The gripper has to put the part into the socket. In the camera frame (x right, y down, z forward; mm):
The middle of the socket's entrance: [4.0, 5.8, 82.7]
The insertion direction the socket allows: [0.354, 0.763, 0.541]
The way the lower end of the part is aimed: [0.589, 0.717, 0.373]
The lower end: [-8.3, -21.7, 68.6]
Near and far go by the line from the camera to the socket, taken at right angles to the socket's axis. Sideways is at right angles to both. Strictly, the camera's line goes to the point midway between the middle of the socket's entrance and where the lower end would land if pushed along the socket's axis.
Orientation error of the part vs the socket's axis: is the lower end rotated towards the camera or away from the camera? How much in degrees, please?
towards, 10 degrees
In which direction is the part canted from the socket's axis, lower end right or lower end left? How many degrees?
right, 14 degrees
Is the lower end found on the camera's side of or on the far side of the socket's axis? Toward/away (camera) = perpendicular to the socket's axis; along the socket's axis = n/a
far side
